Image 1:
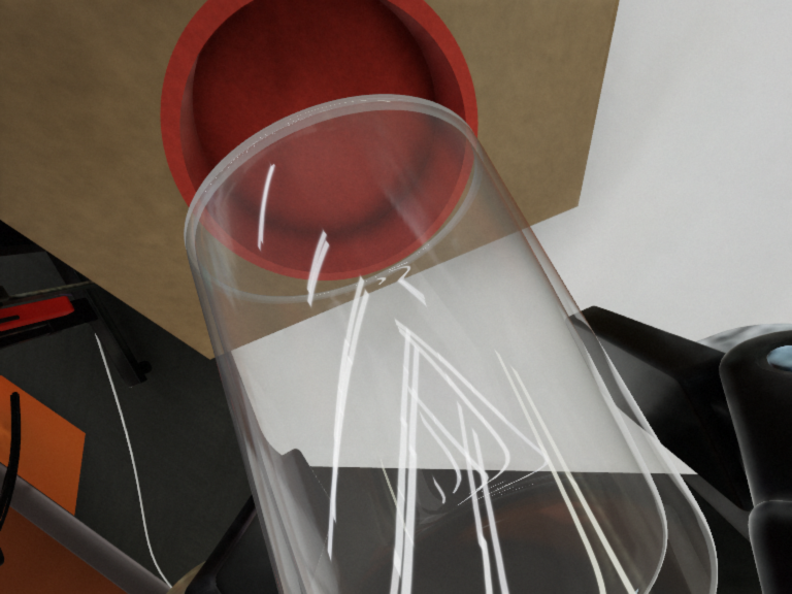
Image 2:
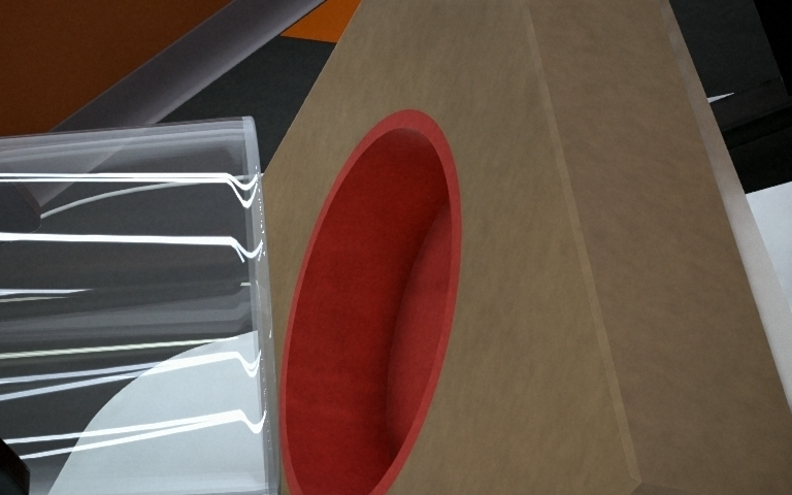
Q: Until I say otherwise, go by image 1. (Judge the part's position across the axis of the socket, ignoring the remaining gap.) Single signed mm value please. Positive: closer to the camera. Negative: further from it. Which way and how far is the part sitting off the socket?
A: -8.0
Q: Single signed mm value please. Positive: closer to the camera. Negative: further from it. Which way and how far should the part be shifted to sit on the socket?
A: 8.0
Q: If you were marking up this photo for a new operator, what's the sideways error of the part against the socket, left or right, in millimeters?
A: Left, 3.4 mm
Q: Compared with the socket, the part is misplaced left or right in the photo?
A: Left
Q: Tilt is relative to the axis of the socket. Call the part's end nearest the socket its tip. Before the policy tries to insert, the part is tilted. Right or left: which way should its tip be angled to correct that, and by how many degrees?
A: Right, 3 degrees
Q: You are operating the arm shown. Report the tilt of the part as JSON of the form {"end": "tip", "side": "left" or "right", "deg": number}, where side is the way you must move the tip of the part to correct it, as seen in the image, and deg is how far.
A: {"end": "tip", "side": "right", "deg": 3}
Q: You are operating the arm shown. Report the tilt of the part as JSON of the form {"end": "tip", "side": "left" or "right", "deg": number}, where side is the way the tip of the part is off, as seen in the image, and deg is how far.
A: {"end": "tip", "side": "left", "deg": 3}
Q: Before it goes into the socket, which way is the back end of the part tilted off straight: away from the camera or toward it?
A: The back end is tilted 23° away from the camera.
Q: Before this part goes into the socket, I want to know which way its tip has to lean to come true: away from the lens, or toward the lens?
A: Away from the lens
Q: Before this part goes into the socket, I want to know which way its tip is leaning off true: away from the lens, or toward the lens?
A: Toward the lens
